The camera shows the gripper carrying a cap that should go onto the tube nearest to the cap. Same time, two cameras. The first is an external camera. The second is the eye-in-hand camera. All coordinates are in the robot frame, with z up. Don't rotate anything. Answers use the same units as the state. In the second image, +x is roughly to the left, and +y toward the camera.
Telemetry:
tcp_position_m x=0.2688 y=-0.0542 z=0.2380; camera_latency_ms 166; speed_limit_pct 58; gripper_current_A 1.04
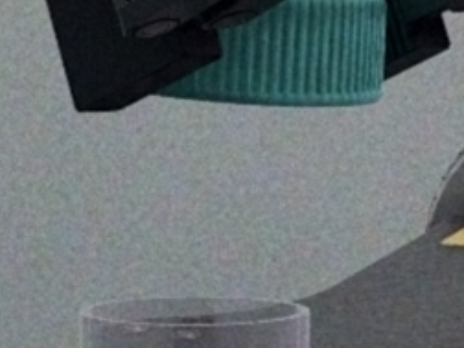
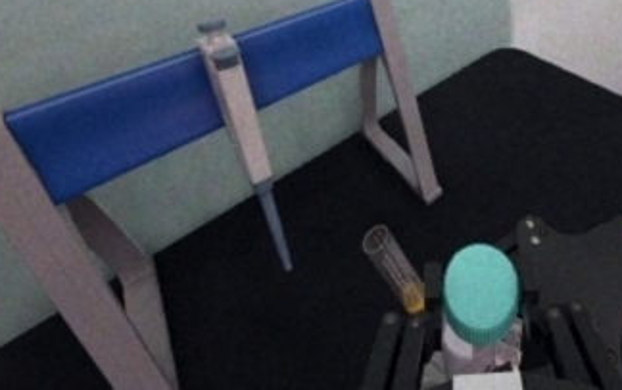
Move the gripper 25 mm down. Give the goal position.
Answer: x=0.2688 y=-0.0542 z=0.2130

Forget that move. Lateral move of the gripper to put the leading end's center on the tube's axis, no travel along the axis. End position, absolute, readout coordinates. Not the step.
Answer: x=0.2753 y=-0.0554 z=0.2380
